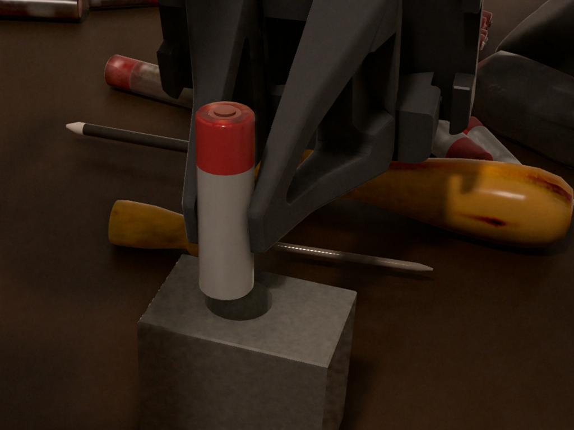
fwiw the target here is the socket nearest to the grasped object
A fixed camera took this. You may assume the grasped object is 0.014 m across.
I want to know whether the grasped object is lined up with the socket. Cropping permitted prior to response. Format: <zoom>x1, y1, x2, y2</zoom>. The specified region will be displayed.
<zoom>70, 10, 410, 350</zoom>
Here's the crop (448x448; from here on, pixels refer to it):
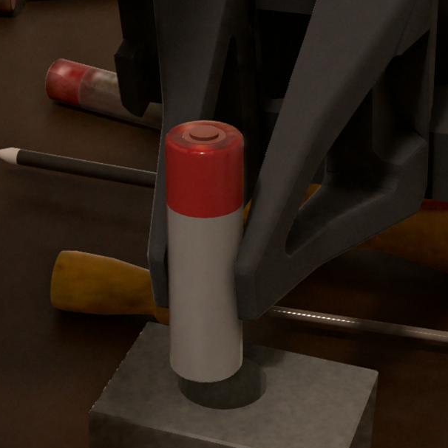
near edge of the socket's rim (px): x=222, y=409

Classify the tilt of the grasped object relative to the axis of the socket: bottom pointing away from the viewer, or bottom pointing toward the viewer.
toward

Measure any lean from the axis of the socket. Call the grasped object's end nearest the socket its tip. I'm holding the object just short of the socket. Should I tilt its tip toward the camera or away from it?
Away from the camera.
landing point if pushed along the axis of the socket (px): x=205, y=386
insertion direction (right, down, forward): [-0.05, 0.83, 0.55]

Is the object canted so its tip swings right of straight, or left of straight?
Right

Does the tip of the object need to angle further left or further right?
Further left
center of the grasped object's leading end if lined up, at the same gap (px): x=223, y=358

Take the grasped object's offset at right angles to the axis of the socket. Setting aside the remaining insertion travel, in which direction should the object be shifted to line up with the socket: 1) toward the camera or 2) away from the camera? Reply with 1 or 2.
2

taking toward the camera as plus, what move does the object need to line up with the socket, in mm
-2.0 mm

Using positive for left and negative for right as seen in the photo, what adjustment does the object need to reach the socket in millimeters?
-3.4 mm

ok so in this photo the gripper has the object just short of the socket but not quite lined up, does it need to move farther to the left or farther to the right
farther to the right
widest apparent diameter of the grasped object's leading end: 71 px
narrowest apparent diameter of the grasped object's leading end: 40 px
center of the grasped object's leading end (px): x=206, y=363
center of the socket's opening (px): x=222, y=380
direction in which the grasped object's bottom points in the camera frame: [-0.02, 0.87, 0.50]
